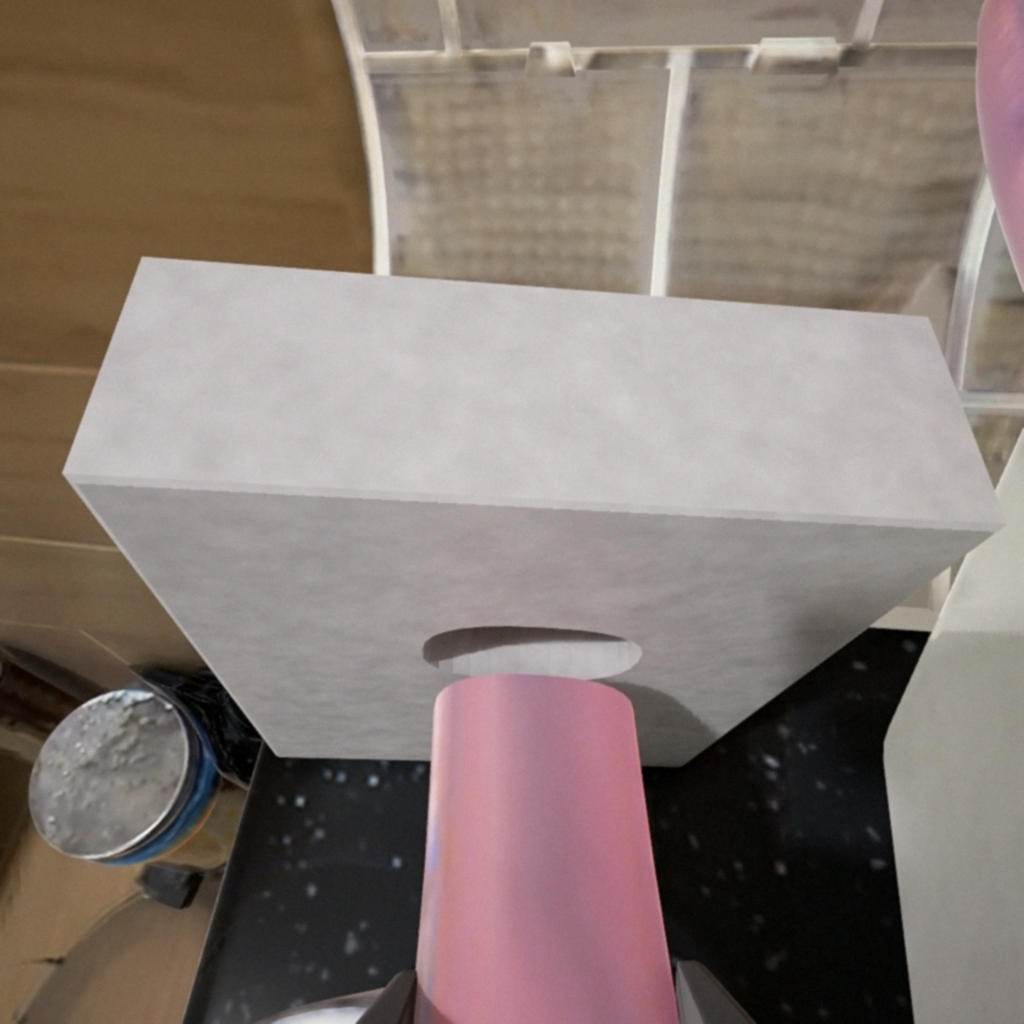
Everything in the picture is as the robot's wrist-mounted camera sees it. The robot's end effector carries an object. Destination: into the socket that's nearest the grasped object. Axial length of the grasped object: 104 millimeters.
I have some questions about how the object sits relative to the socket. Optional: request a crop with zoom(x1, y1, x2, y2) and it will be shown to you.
zoom(150, 424, 750, 1024)
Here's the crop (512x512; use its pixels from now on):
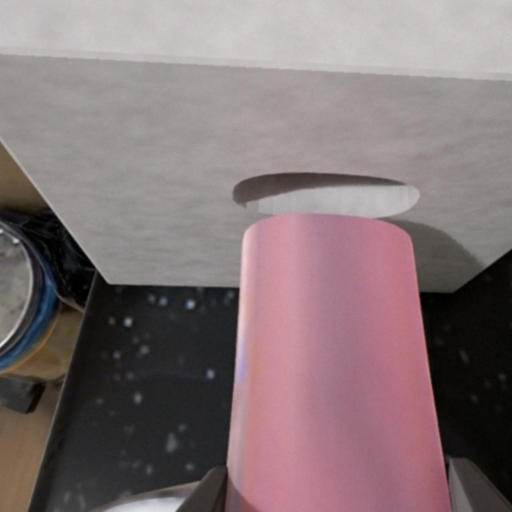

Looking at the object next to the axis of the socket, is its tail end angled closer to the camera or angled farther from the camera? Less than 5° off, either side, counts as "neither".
Closer

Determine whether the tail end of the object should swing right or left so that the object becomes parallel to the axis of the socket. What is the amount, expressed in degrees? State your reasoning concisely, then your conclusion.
Leading end at (327, 247)
30 mm back along its center line: (332, 401)
If it were straight, that would be at (328, 413)
The difference has a component of 3.8 px right
At about 5.72 px/mm, that's 3.8 / 5.72 = 0.7 mm
Its tail end leans asin(0.7 / 30) = 1° that way, so its leading end points left
Answer: Left, 1°

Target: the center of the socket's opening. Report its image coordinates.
(325, 198)

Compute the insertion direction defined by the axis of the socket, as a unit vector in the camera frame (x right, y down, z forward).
[0.00, -0.86, 0.51]

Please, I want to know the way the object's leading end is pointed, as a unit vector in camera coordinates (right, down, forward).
[-0.01, -0.67, 0.74]

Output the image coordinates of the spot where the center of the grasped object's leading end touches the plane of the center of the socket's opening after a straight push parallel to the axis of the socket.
(326, 198)
